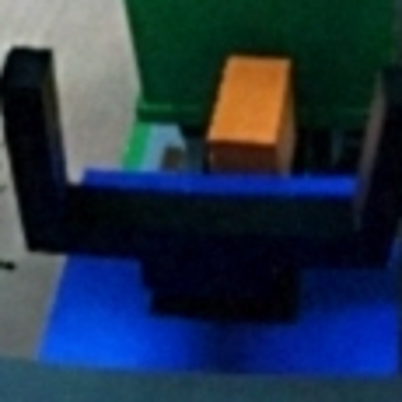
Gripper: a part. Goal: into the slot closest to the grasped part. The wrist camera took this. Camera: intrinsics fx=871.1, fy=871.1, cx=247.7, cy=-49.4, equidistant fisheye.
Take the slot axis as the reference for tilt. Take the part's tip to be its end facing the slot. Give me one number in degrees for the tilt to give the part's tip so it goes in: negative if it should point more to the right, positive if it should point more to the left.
-7°
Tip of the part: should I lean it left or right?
Right.
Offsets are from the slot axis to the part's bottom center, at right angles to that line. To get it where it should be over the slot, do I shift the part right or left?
right
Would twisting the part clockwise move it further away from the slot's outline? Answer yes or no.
No
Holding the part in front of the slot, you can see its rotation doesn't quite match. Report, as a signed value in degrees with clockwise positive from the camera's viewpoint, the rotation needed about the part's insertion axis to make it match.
+5 degrees
